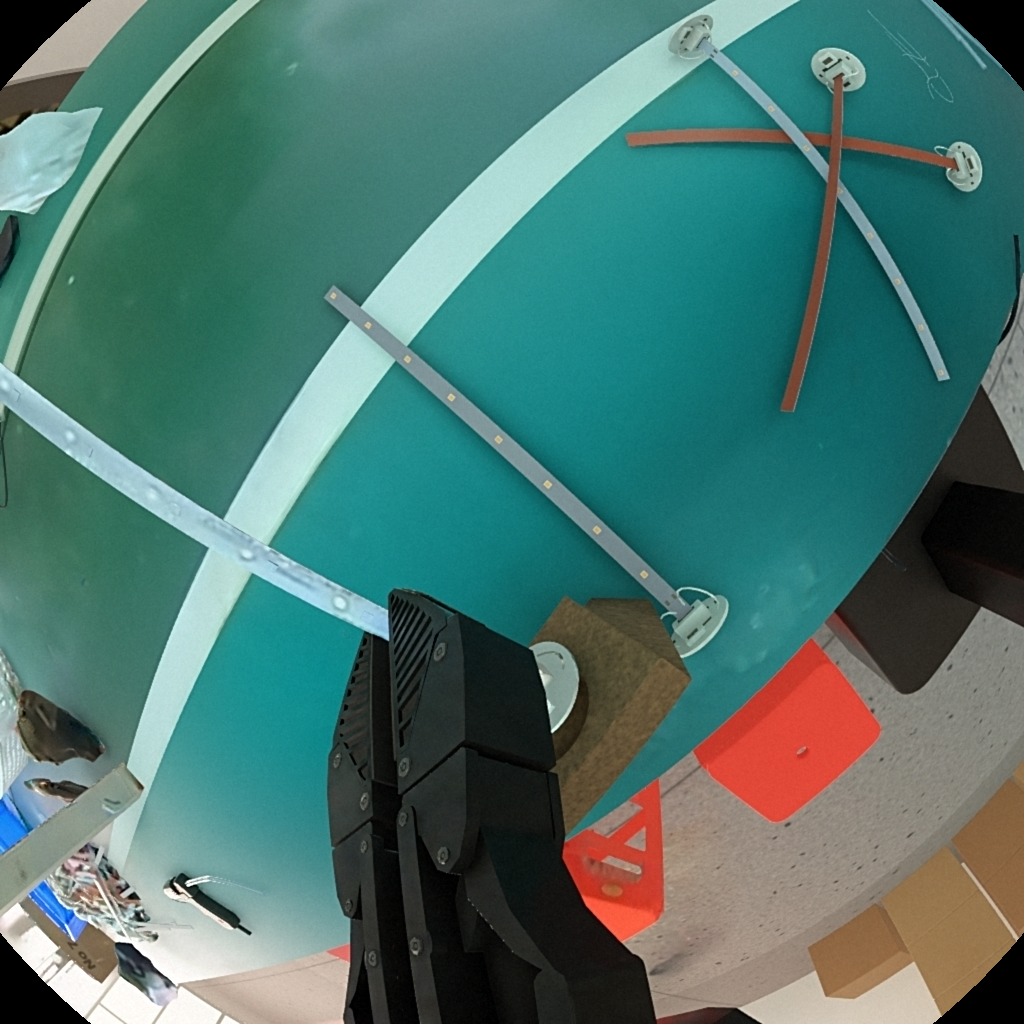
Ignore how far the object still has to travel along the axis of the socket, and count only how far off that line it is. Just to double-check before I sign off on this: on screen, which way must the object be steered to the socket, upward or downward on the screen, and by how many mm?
Downward, 7.9 mm

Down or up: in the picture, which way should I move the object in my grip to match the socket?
down

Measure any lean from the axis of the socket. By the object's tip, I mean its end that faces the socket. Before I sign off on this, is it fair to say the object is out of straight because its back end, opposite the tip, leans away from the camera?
No

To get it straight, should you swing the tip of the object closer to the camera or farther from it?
closer

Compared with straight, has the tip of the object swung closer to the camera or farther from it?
farther

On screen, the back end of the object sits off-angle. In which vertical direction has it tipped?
Down

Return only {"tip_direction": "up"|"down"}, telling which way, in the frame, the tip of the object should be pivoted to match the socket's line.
{"tip_direction": "down"}

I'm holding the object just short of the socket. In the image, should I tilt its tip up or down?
Down
